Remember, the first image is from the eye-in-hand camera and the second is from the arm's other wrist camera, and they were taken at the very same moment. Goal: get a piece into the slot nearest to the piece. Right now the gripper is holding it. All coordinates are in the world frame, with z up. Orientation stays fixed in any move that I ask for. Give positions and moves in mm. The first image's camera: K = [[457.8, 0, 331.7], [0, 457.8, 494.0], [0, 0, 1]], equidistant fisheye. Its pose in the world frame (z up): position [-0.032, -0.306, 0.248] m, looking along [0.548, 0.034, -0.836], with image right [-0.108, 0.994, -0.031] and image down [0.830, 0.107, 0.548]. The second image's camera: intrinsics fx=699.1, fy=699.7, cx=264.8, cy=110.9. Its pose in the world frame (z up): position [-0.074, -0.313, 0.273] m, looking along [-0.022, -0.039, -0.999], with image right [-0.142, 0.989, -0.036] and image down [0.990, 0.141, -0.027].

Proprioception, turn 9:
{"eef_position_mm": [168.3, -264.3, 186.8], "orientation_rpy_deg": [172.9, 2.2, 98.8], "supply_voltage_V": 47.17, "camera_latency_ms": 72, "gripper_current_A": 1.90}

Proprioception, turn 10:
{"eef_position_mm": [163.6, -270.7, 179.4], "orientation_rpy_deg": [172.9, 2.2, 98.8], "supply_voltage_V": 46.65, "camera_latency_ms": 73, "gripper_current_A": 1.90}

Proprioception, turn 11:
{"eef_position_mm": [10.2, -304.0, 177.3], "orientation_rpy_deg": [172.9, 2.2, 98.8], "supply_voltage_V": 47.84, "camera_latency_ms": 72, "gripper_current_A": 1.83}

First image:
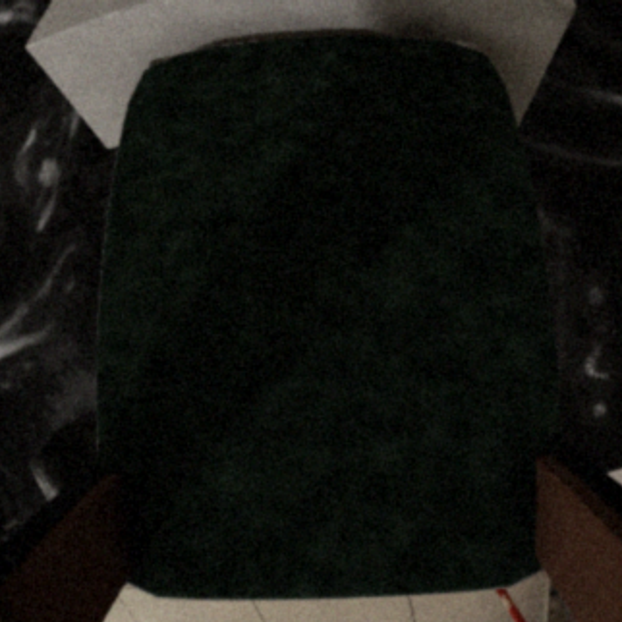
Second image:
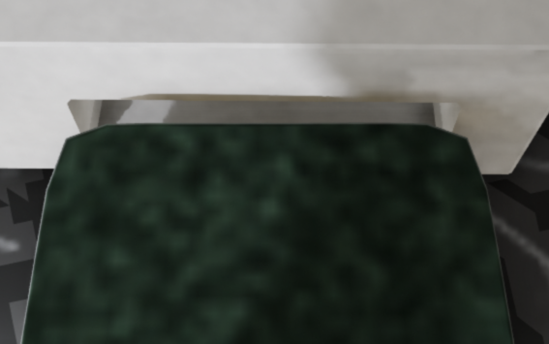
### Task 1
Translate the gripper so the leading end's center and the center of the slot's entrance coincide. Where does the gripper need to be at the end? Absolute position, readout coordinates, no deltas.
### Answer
[8.0, -305.3, 167.3]

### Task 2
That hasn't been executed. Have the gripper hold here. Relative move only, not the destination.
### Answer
[0.0, 0.0, 0.0]

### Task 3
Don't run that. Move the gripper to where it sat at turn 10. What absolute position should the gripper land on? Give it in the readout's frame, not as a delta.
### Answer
[163.6, -270.7, 179.4]
